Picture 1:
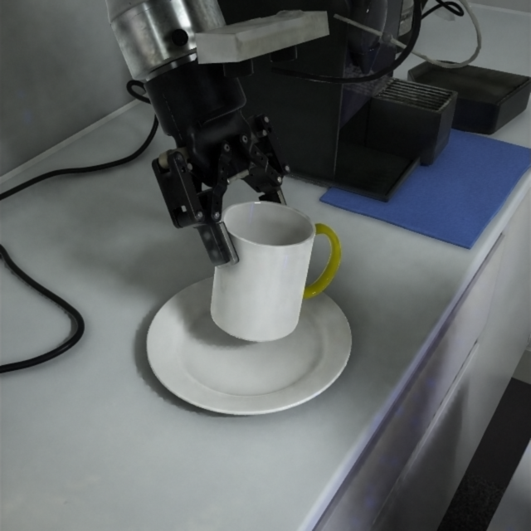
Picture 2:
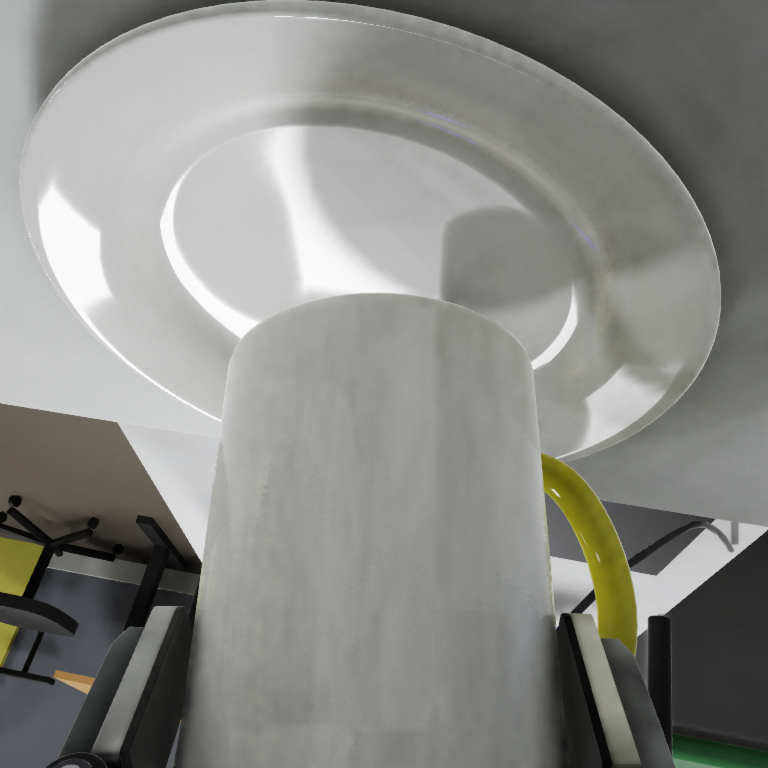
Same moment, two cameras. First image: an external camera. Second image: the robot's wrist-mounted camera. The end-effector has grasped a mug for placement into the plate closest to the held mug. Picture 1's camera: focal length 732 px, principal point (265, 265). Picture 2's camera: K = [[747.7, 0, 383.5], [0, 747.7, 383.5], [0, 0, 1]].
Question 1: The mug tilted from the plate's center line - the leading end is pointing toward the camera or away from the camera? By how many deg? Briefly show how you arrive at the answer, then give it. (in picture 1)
If it were straight, the mug would be seen about 48° from end-on
It's seen about 55° from end-on
Its back end leans 55 - 48 = 7° away from the camera, so its leading end points toward the camera
So: 7 deg toward

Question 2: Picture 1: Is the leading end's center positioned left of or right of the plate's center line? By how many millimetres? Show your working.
Leading end at (254, 316), plate at (249, 334)
Gap along the axis ≈ 14.7 mm
Pushed straight in, it lands at (254, 328)
Its miss has a component of 5.6 px right
Scale that way ≈ 1.08 px/mm
Offset = 5.6 / 1.08 = 5.2 mm
So: 5.2 mm right

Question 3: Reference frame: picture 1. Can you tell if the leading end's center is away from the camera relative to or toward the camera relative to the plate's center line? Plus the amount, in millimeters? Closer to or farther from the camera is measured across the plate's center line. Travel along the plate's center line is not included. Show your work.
Picture 1: leading end at (254, 316), plate at (249, 334)
Picture 2: leading end at (380, 373), plate at (357, 326)
Let g be the gap along the axis, d the offset away from picture 1's camera, and s the offset to the right in picture 1
s ≈ 5.2 mm
In picture 1 it looks 16.3 mm out along the axis: 0.73 g + 0.68 d = 16.3
In picture 2 it looks 10.8 mm out along the axis: 0.82 g - 0.41 d + 0.4 s = 10.8
Solving: g = 14.7 mm, d = 8.2 mm
So: 8.2 mm away

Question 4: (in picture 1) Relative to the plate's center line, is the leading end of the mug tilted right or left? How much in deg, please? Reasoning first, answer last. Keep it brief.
Leading end at (254, 316)
50 mm back along its center line: (261, 270)
If it were straight, that would be at (252, 273)
The difference has a component of 8.3 px right
At about 1.14 px/mm, that's 8.3 / 1.14 = 7.3 mm
Its back end leans asin(7.3 / 50) = 8° that way, so its leading end points left
So: 8 deg left
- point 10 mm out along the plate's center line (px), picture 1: (248, 326)
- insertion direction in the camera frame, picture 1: [0.01, 0.79, 0.61]
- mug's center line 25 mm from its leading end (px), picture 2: (379, 458)
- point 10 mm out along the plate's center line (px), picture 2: (349, 355)
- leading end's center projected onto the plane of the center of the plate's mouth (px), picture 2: (390, 330)
